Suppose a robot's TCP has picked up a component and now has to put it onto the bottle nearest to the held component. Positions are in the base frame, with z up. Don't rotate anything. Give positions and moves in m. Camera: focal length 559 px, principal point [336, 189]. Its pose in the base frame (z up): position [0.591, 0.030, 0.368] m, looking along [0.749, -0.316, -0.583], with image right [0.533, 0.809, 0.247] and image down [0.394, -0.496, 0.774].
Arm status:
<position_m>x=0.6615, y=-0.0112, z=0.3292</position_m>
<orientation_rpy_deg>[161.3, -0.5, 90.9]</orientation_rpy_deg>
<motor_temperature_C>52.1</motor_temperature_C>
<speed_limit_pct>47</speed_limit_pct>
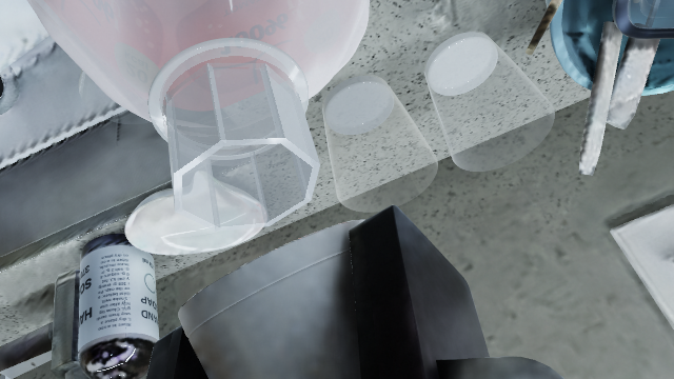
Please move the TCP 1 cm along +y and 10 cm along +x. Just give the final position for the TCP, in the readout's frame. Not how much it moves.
x=0.7615, y=-0.0012, z=0.3292
